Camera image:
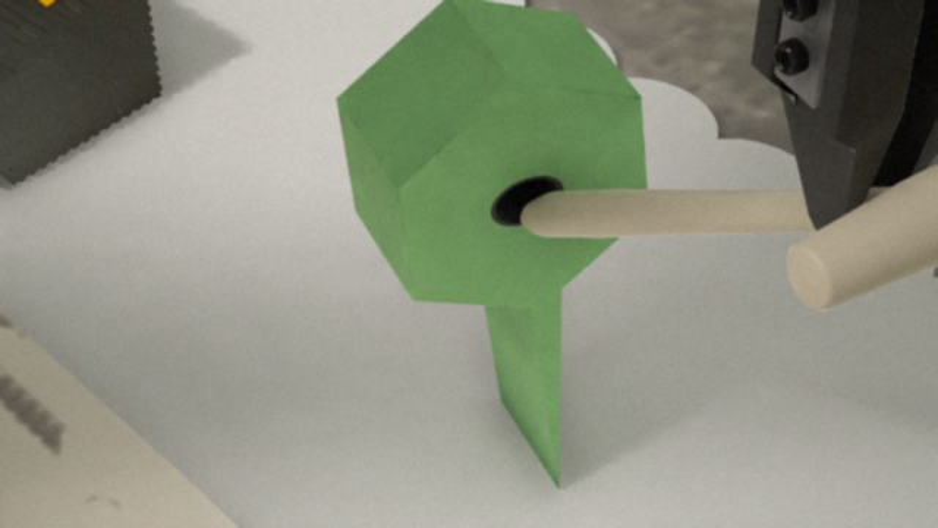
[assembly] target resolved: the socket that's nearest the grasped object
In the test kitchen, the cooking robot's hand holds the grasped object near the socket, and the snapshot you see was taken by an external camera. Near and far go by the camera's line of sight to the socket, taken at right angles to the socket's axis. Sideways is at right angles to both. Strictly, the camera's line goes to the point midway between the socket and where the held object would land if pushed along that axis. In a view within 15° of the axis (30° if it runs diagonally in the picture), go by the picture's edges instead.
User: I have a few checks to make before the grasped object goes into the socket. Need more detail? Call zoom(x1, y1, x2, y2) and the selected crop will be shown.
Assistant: zoom(390, 140, 690, 440)
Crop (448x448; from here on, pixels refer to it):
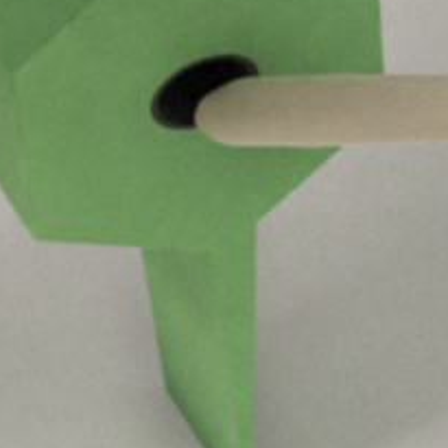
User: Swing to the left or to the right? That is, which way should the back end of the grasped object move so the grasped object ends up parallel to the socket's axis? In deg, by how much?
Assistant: 22° left
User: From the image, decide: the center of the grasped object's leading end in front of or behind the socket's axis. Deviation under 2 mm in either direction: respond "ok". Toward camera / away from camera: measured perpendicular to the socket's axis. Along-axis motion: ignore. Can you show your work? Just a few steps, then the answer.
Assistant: Leading end at (219, 111), socket at (205, 92)
Gap along the axis ≈ 3.9 mm
Pushed straight in, it lands at (207, 94)
Its miss has a component of 2.7 px away from the viewer
Scale that way ≈ 5.37 px/mm
Offset = 2.7 / 5.37 = 0.5 mm
Final answer: ok
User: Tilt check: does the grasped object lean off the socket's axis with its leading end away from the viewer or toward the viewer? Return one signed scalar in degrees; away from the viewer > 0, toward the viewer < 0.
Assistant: 29
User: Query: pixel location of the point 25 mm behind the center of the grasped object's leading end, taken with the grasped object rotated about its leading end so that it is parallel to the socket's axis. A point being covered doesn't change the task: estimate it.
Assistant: (304, 229)
